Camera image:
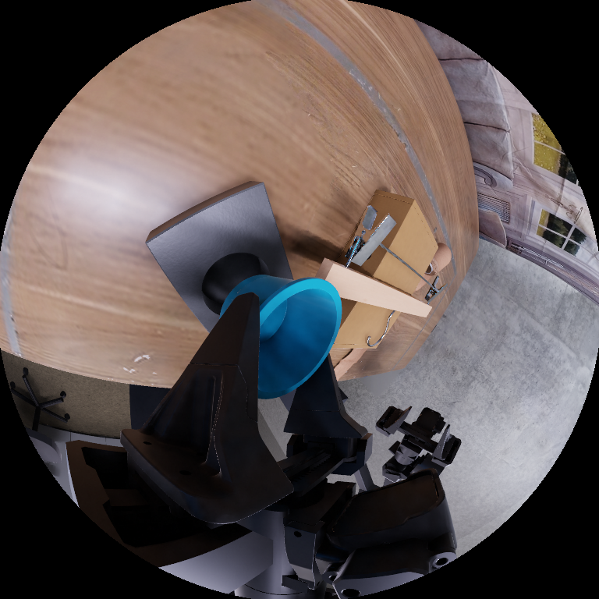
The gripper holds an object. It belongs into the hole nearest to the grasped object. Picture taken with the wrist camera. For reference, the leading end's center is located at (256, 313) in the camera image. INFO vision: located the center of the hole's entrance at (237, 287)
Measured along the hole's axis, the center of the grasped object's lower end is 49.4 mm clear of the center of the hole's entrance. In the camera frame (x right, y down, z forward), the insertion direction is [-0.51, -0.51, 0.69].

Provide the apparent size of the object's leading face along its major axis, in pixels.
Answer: 80

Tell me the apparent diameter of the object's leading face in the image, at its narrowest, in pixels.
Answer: 60

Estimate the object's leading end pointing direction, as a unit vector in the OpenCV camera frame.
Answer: [-0.68, -0.36, 0.64]

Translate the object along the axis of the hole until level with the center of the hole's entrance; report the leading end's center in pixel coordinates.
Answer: (235, 281)

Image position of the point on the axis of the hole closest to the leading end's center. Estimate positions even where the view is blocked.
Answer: (258, 320)

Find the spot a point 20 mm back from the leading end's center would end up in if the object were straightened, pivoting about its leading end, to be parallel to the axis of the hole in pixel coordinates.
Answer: (268, 332)

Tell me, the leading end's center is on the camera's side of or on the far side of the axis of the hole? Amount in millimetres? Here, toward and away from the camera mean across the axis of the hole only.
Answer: 6.3 mm to the camera's side

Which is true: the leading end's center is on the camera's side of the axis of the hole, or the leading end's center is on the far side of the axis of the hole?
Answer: camera's side

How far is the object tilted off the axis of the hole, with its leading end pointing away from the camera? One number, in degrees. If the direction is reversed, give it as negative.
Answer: 1

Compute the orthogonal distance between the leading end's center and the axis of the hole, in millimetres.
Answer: 6.4
